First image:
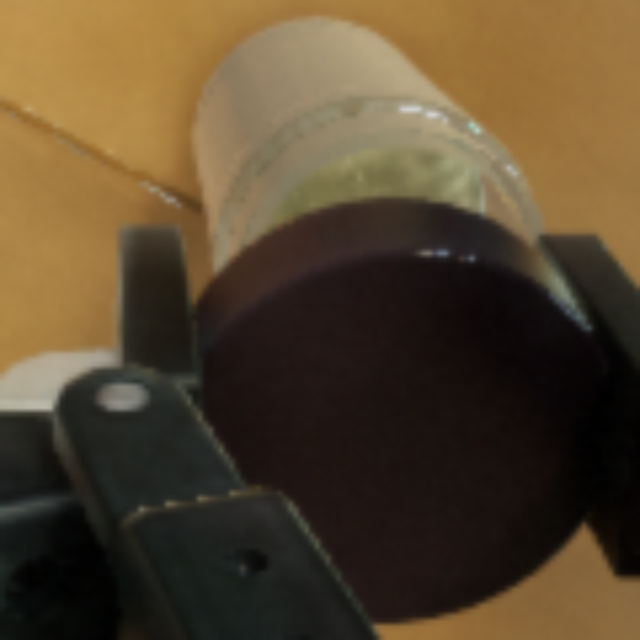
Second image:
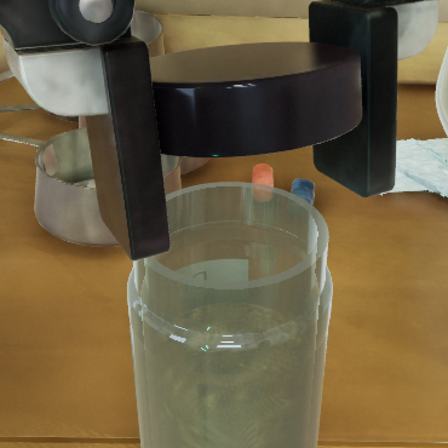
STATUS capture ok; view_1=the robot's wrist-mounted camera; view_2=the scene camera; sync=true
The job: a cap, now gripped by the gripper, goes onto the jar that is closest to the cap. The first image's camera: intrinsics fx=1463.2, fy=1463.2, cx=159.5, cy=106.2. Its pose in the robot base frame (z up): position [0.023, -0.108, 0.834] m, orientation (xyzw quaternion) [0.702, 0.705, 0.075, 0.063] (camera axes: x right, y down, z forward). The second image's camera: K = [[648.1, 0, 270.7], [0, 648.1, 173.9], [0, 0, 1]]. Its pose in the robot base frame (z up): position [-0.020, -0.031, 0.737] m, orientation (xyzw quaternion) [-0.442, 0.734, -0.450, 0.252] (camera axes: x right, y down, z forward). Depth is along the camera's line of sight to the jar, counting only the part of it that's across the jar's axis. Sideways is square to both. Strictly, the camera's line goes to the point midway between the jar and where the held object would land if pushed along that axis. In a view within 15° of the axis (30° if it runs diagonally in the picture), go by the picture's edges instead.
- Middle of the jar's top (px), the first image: (394, 286)
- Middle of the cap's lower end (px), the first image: (377, 383)
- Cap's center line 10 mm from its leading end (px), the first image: (394, 438)
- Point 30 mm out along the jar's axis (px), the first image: (447, 382)
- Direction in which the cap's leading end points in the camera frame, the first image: [-0.03, -0.37, 0.93]
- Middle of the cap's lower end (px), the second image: (245, 122)
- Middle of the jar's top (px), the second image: (230, 228)
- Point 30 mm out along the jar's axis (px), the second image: (230, 83)
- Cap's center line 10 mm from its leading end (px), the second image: (241, 70)
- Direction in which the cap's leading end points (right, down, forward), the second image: [0.07, 0.94, 0.33]
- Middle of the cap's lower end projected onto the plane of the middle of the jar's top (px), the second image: (244, 212)
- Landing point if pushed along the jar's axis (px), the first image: (350, 320)
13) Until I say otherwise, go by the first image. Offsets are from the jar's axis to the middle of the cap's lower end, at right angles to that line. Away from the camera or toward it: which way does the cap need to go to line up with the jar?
toward
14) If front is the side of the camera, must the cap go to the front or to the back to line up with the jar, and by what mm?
To the front, 1 mm.
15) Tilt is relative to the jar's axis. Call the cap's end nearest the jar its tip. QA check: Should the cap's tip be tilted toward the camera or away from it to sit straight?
The tip should be tilted 10° away from the camera.
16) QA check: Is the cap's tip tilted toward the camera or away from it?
The tip is tilted 10° toward the camera.
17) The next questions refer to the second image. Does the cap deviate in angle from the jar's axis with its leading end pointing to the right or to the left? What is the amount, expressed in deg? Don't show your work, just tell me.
5 degrees right
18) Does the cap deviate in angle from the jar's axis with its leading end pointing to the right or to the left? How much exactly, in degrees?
5 degrees right
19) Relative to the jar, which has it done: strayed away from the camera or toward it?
away
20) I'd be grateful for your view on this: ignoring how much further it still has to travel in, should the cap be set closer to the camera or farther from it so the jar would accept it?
closer
